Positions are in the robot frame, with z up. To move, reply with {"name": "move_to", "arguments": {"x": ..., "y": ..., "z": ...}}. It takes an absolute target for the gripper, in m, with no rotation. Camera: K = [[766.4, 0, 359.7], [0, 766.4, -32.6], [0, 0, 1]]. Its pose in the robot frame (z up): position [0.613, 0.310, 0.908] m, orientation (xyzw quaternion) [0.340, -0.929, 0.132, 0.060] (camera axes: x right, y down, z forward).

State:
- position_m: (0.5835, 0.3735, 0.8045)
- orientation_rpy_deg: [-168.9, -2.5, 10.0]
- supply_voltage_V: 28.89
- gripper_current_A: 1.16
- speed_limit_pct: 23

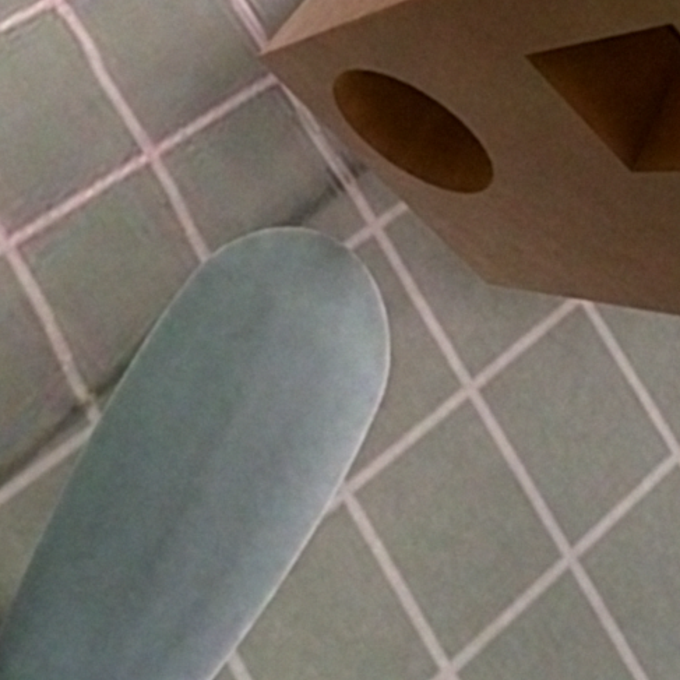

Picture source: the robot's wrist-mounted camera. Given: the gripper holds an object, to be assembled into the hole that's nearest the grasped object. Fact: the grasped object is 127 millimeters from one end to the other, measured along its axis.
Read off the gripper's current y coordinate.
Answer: 0.3735 m
